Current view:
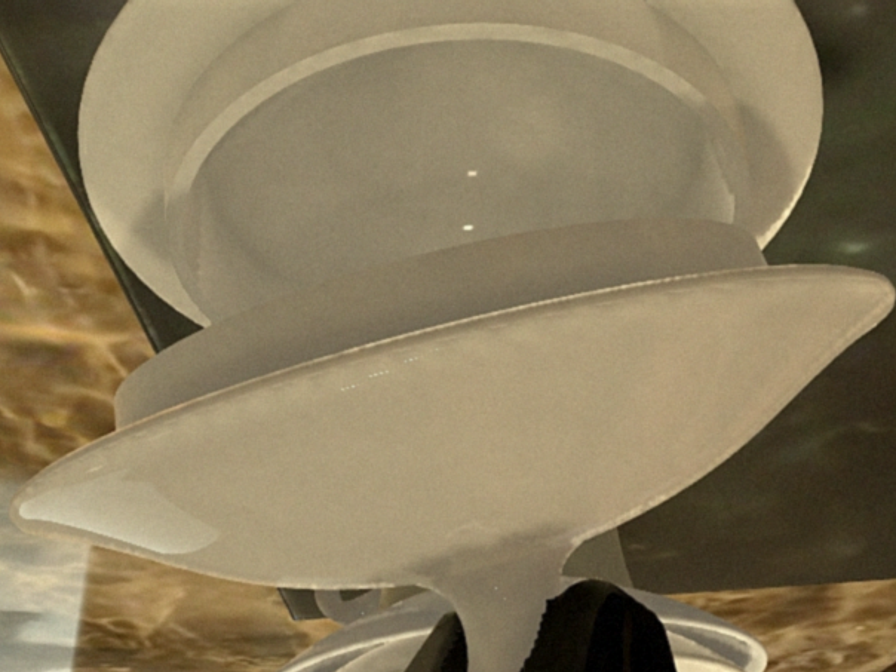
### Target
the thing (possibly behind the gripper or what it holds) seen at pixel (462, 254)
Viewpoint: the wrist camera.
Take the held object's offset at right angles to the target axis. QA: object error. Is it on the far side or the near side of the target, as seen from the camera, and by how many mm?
Near side, 4.1 mm

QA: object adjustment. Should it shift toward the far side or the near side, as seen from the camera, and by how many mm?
Far side, 4.1 mm

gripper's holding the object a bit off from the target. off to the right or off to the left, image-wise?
to the left

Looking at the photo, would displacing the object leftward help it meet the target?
No

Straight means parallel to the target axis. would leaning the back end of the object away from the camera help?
no

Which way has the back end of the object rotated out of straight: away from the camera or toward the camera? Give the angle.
Away from the camera, 21°

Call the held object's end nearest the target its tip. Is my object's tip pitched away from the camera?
No.

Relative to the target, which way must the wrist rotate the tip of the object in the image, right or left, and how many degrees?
Right, 9 degrees

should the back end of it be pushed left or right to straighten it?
left
